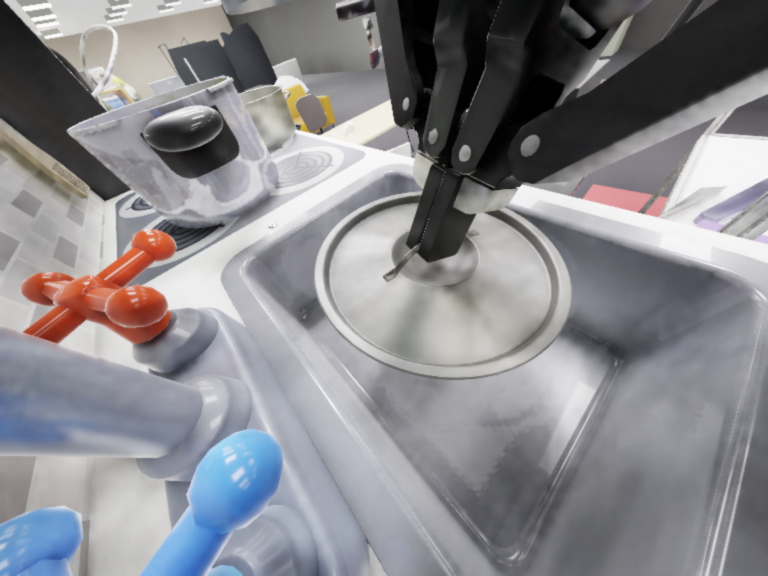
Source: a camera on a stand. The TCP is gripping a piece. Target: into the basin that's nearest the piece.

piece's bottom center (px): (432, 265)
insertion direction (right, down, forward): [0.17, 0.61, 0.77]
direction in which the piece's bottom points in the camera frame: [0.05, 0.61, 0.79]
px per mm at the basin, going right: 1.8
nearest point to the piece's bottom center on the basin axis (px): (427, 264)

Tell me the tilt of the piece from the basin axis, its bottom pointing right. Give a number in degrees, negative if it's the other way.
-7

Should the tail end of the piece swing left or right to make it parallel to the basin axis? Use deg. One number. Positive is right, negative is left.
-7

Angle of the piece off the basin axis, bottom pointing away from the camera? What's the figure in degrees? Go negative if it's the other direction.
0
